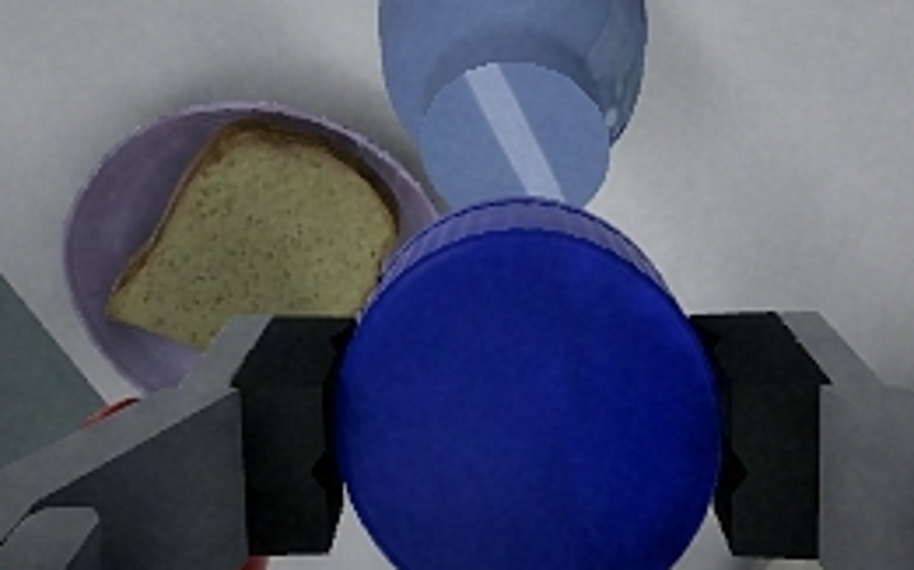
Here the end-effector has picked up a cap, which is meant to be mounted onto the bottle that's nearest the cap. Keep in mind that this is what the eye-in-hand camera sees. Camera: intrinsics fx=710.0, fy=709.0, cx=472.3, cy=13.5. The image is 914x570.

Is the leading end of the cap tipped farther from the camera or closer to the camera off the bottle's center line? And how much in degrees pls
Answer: farther, 23°
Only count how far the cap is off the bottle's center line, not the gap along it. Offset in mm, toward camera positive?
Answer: -5.9 mm
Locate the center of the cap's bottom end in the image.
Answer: [521, 357]
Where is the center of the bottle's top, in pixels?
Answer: [515, 149]
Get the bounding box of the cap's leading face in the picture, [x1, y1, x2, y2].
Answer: [363, 195, 683, 526]
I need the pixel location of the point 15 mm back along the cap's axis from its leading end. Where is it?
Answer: [523, 414]
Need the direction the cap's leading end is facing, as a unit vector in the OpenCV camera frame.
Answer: [0.05, 0.08, 1.00]
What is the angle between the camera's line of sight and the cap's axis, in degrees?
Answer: 21°
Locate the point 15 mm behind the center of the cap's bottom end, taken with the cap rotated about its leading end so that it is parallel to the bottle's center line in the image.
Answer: [525, 466]
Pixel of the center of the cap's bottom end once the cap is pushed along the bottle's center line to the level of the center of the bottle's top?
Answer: [515, 178]
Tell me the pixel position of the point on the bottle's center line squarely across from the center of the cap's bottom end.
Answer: [522, 319]
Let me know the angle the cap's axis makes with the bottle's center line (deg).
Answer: 23°
